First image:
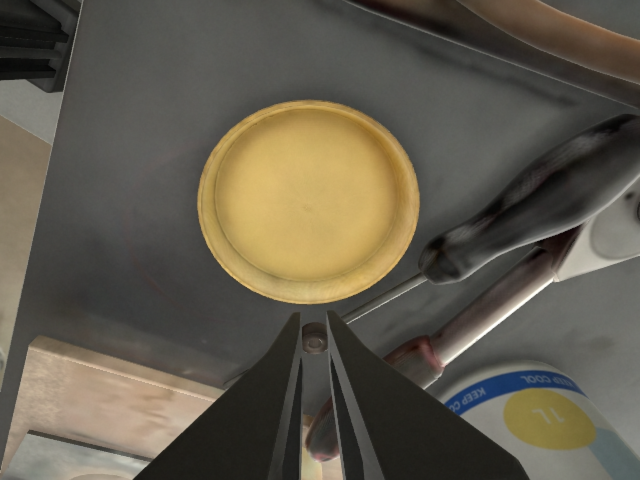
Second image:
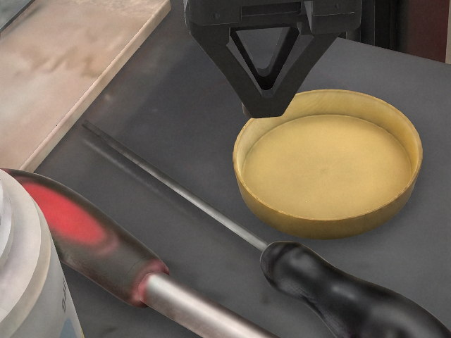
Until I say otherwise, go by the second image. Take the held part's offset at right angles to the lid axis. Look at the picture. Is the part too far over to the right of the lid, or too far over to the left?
left
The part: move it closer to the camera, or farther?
Farther
